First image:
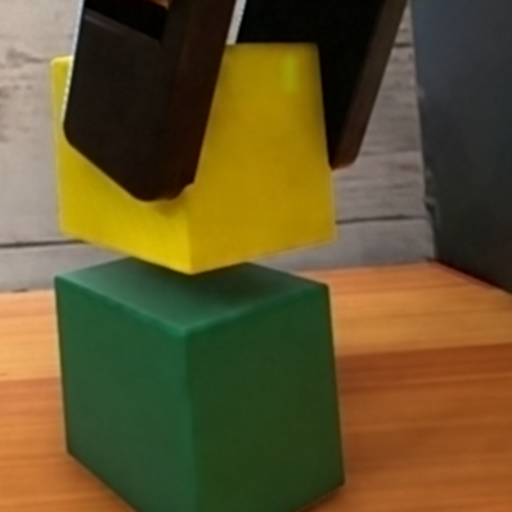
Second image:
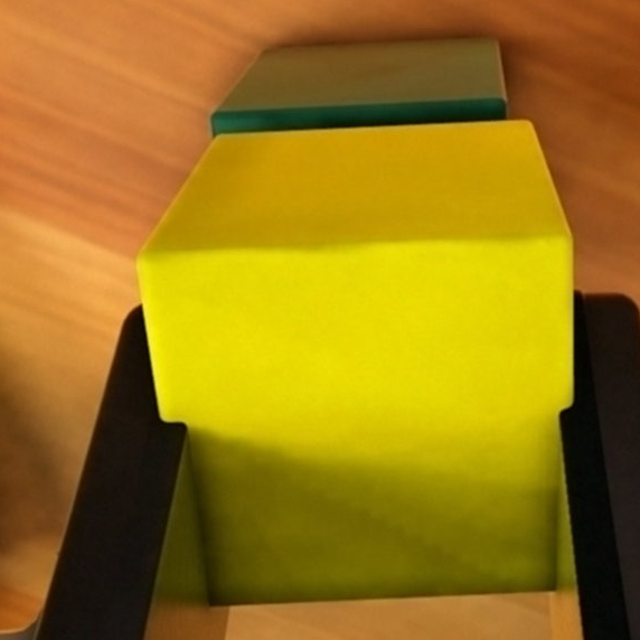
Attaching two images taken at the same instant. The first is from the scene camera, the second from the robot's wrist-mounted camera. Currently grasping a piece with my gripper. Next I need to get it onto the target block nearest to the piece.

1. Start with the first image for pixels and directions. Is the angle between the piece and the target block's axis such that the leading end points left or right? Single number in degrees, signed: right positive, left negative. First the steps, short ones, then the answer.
Leading end at (189, 237)
10 mm back along its center line: (185, 173)
If it were straight, that would be at (184, 173)
The difference has a component of 0.9 px right
At about 6.69 px/mm, that's 0.9 / 6.69 = 0.1 mm
Its rear end leans asin(0.1 / 10) = 1° that way, so its leading end points left
So: -1
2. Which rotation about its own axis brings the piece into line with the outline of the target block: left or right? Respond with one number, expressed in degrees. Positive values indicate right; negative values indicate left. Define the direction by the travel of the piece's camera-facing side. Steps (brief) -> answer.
Across its leading end, its midline runs from (115, 252) to (255, 224)
Matched to the target block, that would run from (116, 252) to (254, 224)
So it's rolled about 0°
So: 0
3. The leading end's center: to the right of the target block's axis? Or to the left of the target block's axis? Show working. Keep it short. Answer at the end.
Leading end at (189, 237), target block at (182, 278)
Gap along the axis ≈ 6.0 mm
Pushed straight on, it lands at (192, 276)
Its miss has a component of 10.6 px right
Scale that way ≈ 6.76 px/mm
Offset = 10.6 / 6.76 = 1.6 mm
So: right
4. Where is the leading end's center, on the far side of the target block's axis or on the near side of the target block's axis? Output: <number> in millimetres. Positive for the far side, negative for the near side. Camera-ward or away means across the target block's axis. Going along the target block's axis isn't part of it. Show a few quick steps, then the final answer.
The first image: leading end at (189, 237), target block at (182, 278)
The second image: leading end at (383, 271), target block at (368, 245)
Let g be the gap along the axis, d the offset away from the first image's camera, and s the offset to the right in the first image
s ≈ 1.6 mm
In the first image it looks 6.1 mm out along the axis: 0.95 g + 0.31 d = 6.1
In the second image it looks 2.2 mm out along the axis: 0.4 g - 0.81 d + 0.44 s = 2.2
Solving: g = 6.0 mm, d = 1.1 mm
So: +1.1
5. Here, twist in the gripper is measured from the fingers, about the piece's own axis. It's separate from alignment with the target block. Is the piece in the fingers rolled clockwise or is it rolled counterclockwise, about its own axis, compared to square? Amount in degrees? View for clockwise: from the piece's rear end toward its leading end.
1° counterclockwise
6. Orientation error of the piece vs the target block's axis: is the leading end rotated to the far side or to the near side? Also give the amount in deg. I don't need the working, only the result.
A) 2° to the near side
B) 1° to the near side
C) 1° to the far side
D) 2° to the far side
A
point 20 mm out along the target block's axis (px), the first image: (172, 149)
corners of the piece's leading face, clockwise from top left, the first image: (59, 234), (189, 211), (338, 241), (190, 275)
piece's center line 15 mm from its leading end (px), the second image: (376, 343)
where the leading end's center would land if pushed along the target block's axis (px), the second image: (387, 247)
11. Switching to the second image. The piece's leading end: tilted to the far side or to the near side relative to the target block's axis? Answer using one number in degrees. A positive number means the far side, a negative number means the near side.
+1
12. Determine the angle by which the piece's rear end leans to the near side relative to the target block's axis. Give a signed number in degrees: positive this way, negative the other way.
+1
